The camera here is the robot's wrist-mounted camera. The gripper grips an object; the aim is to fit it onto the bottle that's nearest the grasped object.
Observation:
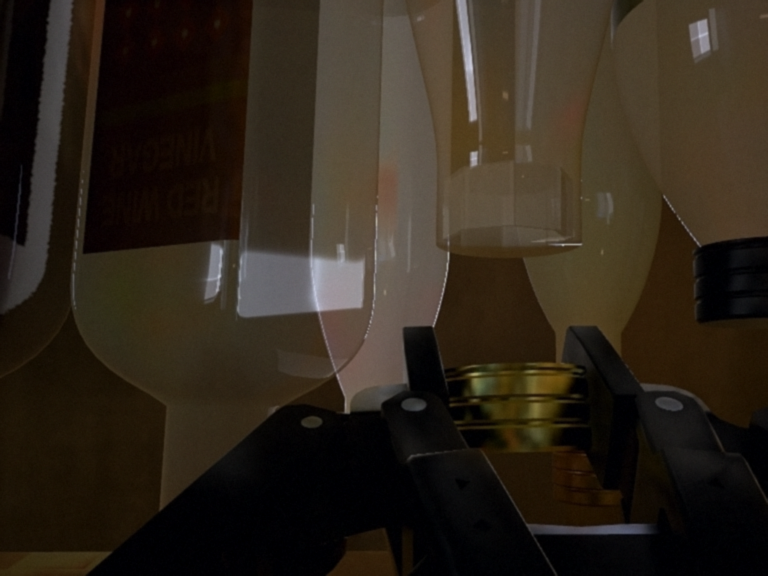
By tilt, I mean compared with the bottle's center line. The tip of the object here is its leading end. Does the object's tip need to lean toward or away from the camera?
It needs to lean toward the camera.

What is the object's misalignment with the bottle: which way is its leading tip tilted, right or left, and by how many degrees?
Left, 4 degrees

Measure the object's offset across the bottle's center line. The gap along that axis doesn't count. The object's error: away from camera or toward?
Away from the camera.

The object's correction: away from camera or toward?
Toward the camera.

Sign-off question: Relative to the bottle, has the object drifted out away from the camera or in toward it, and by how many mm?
Out away from the camera, 5 mm
